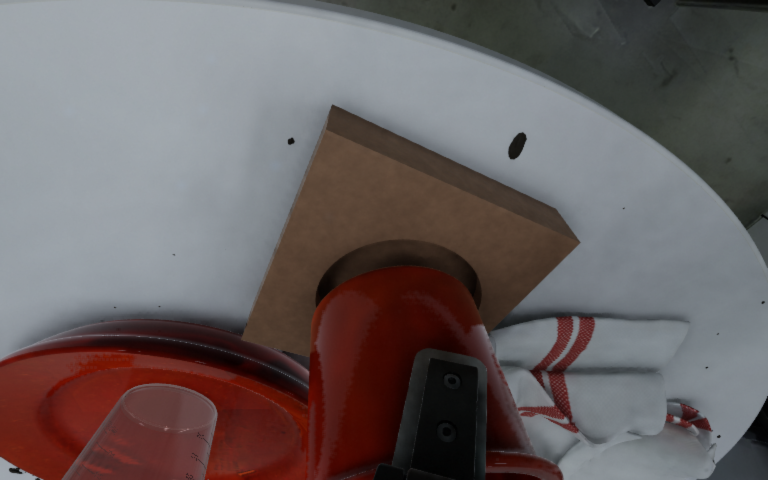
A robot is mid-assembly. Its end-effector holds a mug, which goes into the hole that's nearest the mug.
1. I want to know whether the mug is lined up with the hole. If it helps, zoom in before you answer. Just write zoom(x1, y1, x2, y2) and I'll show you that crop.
zoom(210, 140, 550, 480)
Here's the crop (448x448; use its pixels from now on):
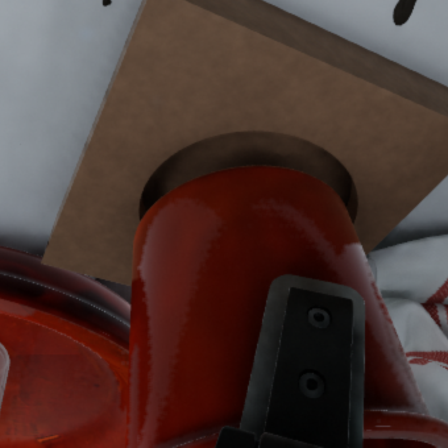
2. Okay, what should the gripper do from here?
Swing the mug's rear end 5° left and 5° toward the camera, pivoting on its leading end. Move the mug 3.2 mm right and 1.5 mm toward the camera. Then guide it straight in.
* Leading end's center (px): (241, 234)
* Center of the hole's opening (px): (248, 217)
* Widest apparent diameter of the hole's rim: 218 px
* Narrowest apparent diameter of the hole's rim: 151 px
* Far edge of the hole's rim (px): (252, 282)
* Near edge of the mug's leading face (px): (236, 163)
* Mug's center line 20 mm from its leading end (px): (249, 282)
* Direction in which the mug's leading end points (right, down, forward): [-0.13, -0.66, 0.74]
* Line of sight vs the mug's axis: 54°
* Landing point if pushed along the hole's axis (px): (240, 220)
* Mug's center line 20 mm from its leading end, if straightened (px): (244, 279)
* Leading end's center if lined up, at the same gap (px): (249, 231)
